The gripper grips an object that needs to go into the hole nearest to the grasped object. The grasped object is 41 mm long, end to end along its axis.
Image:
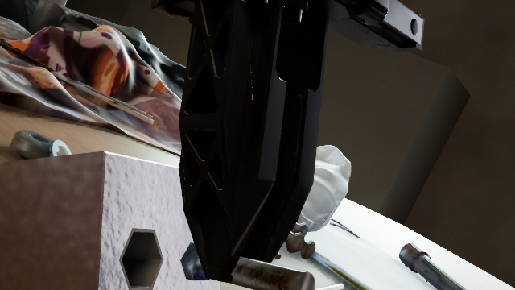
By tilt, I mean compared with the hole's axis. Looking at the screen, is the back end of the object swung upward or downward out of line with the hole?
downward

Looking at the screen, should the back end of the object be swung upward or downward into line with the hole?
upward

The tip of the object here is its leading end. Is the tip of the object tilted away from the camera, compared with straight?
Yes

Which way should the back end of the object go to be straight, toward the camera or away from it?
Away from the camera, by 12.4°.

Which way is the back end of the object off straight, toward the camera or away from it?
Toward the camera, by 12.4°.

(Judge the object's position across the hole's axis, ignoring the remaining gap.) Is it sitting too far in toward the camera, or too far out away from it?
Too far out away from it

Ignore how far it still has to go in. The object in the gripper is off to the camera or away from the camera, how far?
Away from the camera, 8.3 mm.
